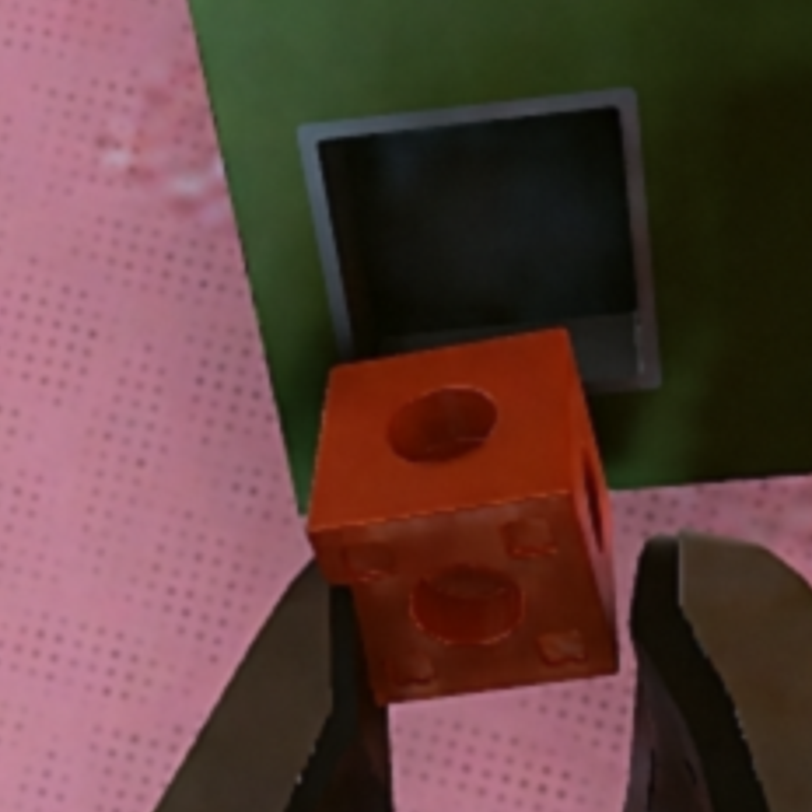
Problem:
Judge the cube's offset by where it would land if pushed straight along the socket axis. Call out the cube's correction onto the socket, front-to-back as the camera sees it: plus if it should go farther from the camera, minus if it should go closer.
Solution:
-14.5 mm

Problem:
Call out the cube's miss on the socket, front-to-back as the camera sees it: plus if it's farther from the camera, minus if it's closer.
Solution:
+14.5 mm

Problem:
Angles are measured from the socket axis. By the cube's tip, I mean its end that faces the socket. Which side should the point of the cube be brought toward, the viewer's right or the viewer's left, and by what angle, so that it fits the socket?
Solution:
The viewer's right, 1.7°

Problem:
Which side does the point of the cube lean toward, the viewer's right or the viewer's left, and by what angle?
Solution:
The viewer's left, 1.7°

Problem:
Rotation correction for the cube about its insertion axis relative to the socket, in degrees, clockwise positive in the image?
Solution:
+5.5

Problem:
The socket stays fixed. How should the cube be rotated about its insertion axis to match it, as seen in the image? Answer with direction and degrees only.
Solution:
clockwise 5.5 degrees

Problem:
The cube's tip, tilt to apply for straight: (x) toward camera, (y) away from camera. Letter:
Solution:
y

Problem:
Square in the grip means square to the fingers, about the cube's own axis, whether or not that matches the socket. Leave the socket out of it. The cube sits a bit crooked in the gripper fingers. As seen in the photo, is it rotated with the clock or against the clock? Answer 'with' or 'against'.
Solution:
against
